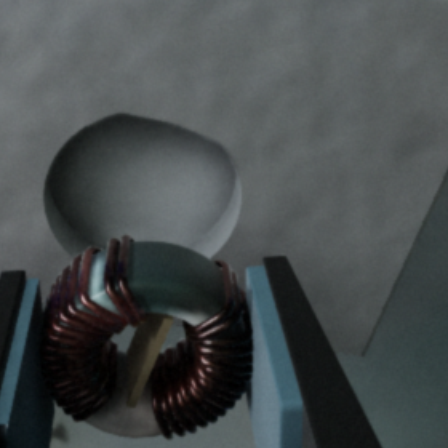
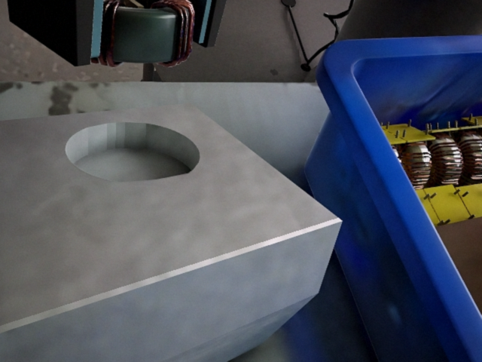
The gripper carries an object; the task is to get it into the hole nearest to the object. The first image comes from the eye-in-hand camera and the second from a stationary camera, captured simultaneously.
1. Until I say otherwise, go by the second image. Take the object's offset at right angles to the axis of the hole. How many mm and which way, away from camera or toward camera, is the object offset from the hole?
4.1 mm away from the camera.

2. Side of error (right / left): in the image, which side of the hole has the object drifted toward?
Left

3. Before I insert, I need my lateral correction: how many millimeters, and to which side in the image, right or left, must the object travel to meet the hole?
3.6 mm, right
